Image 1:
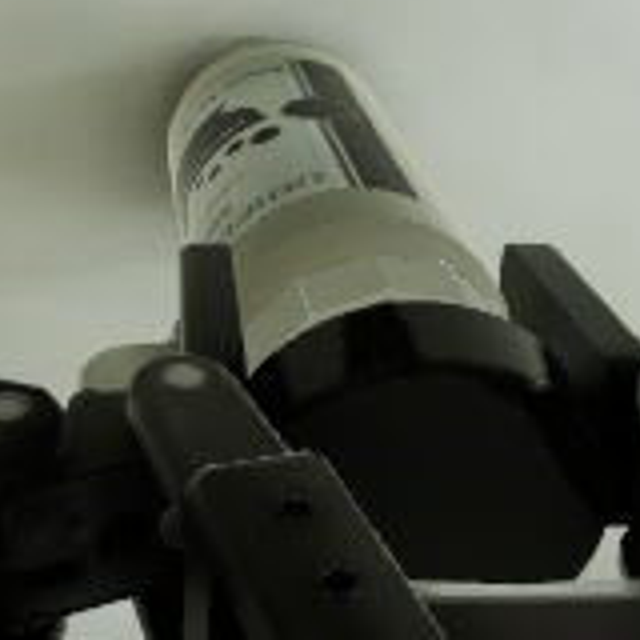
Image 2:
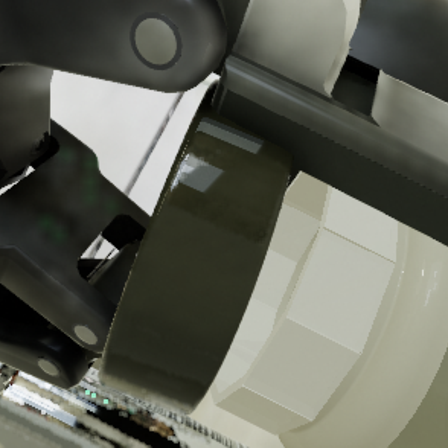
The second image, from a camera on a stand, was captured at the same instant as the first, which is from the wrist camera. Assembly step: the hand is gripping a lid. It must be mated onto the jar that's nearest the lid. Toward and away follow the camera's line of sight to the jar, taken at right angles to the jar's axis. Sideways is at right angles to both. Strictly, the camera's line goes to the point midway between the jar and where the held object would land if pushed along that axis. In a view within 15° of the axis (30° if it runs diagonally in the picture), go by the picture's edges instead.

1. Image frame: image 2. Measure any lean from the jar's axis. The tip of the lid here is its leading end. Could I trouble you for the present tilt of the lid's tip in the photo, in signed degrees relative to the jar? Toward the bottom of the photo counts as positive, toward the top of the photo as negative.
-5.7°

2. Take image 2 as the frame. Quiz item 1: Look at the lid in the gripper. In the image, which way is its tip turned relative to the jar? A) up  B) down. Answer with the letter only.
A
